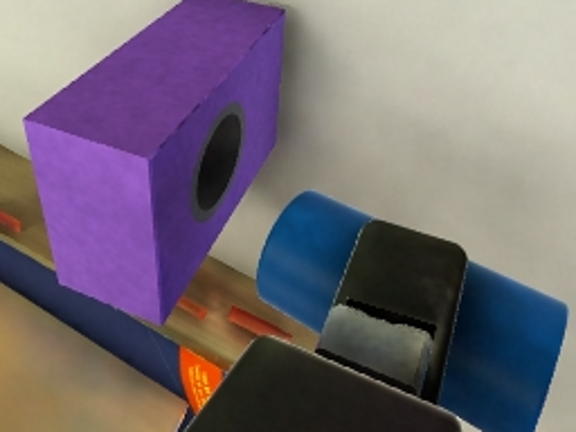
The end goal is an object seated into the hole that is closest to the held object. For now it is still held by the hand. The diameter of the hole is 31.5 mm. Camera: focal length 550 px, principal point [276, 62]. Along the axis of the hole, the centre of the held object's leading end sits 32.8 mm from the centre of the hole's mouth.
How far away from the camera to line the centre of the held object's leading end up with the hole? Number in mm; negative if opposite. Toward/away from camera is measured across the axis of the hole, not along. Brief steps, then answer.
Leading end at [288, 243], hole at [220, 161]
Gap along the axis ≈ 32.8 mm
Pushed straight in, it lands at [173, 203]
Its miss has a component of 30.8 px toward the camera
Scale that way ≈ 1.21 px/mm
Offset = 30.8 / 1.21 = 25.5 mm
Final answer: +25.5
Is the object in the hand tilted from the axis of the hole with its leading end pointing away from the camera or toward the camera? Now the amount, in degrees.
12 deg away
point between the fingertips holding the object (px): [414, 286]
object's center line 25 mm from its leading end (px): [380, 291]
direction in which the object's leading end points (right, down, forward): [-0.82, -0.27, 0.49]
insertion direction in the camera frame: [-0.93, -0.23, 0.28]
